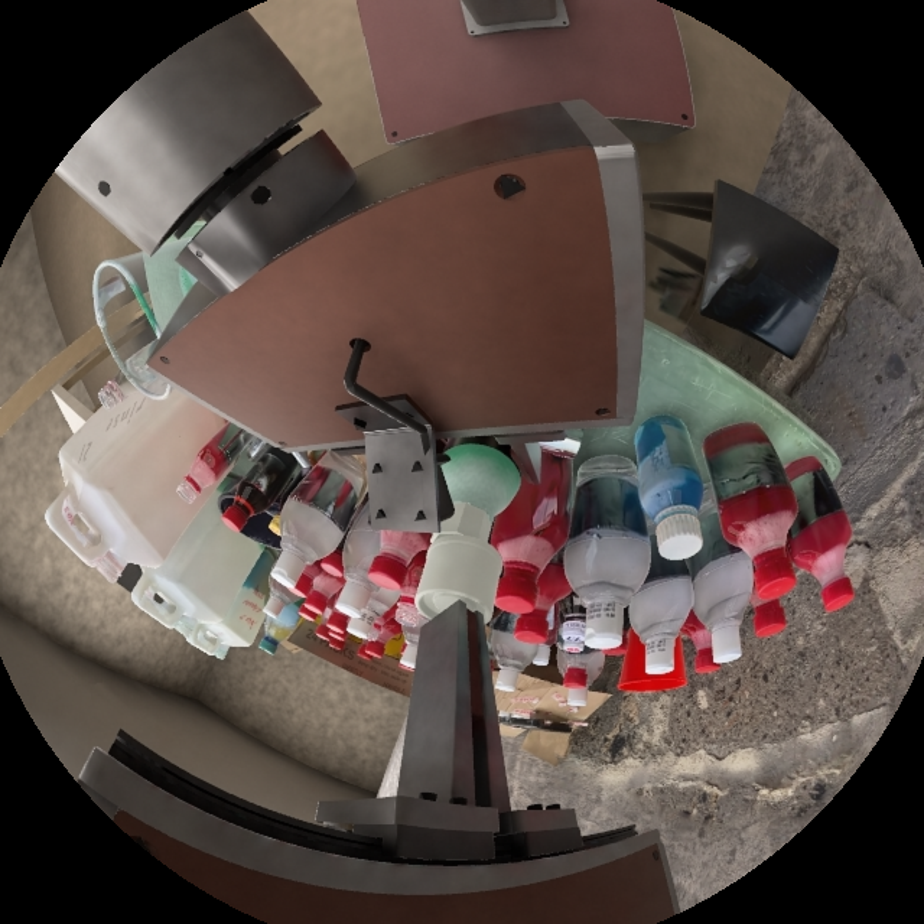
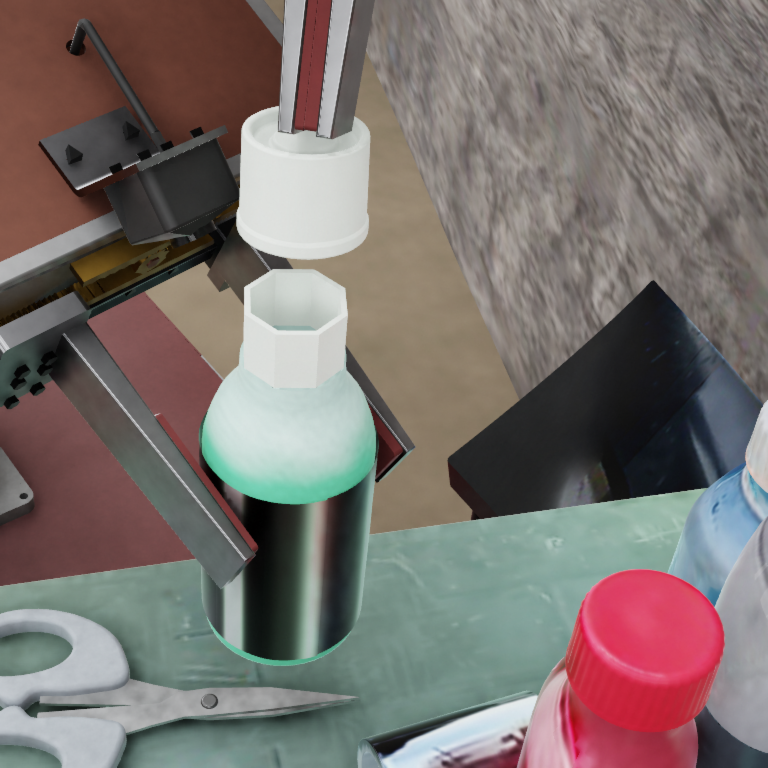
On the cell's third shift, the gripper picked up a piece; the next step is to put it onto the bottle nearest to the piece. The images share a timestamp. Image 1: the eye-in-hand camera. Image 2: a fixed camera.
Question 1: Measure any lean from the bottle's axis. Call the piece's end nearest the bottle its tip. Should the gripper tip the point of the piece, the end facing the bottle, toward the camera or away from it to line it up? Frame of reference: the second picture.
Away from it

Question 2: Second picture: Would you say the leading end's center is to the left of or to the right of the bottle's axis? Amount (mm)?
right, 0.9 mm

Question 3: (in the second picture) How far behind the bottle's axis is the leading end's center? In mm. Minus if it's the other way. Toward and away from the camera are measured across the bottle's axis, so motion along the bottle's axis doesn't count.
+13.2

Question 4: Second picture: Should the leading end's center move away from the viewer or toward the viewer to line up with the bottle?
toward

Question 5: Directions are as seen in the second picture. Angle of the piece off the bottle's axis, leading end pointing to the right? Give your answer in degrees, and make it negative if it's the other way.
0
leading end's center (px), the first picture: (465, 557)
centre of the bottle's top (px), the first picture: (456, 547)
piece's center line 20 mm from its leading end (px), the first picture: (455, 598)
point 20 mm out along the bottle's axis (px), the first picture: (444, 585)
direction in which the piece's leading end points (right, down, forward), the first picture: [0.19, -0.59, 0.79]
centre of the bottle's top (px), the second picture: (295, 300)
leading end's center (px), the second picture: (302, 230)
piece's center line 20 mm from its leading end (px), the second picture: (305, 153)
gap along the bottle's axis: 10.7 mm
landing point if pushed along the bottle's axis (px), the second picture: (300, 266)
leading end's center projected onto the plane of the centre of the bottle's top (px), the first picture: (471, 536)
